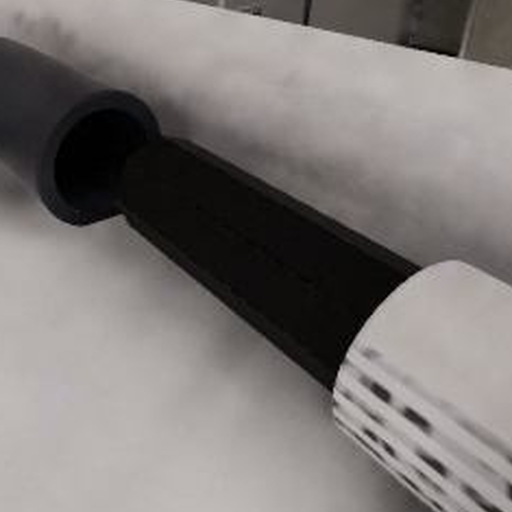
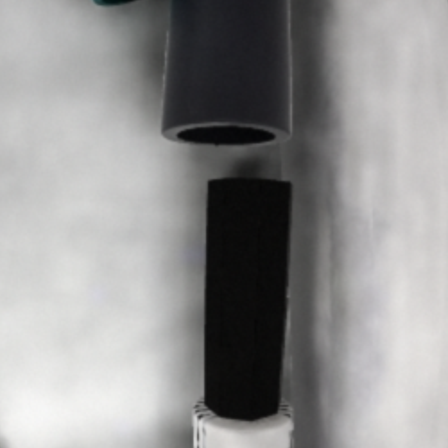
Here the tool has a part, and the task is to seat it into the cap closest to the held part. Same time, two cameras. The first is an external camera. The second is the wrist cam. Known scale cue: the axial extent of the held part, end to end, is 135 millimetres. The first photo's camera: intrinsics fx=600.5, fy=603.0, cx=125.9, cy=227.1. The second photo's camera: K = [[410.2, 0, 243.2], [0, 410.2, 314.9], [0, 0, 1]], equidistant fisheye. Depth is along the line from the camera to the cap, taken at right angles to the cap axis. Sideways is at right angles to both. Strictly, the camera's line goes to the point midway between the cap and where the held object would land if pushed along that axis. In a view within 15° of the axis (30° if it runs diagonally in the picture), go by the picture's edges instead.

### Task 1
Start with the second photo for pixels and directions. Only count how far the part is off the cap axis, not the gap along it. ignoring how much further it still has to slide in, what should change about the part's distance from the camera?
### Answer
make it closer

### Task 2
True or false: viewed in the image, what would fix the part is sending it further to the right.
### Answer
False

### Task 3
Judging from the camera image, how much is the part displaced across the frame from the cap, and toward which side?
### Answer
4.0 mm toward the right
